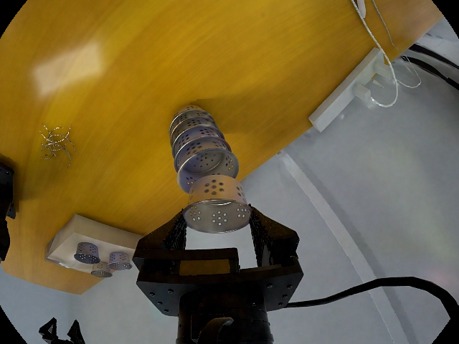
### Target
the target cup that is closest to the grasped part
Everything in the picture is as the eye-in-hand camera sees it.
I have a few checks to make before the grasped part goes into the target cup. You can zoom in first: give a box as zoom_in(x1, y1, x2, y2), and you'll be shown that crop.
zoom_in(160, 130, 260, 230)
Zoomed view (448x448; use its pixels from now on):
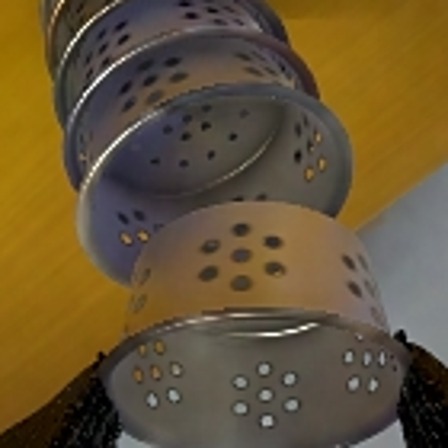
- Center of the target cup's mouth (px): x=220, y=203
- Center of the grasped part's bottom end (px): x=253, y=274
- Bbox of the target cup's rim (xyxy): [90, 96, 343, 290]
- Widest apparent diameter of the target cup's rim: 263 px
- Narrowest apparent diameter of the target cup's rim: 181 px
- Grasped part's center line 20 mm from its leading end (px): x=255, y=341
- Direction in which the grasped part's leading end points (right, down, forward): [-0.07, -0.74, 0.67]
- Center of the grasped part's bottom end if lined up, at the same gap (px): x=239, y=250
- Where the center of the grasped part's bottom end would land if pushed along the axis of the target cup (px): x=234, y=227
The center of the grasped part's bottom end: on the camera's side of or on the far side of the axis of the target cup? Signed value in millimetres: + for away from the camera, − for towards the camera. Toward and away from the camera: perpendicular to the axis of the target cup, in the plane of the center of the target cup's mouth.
10.8
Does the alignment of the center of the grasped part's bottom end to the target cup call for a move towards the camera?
Yes
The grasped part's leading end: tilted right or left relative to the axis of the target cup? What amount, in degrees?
15.9° right
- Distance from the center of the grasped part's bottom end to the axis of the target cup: 10.8 mm
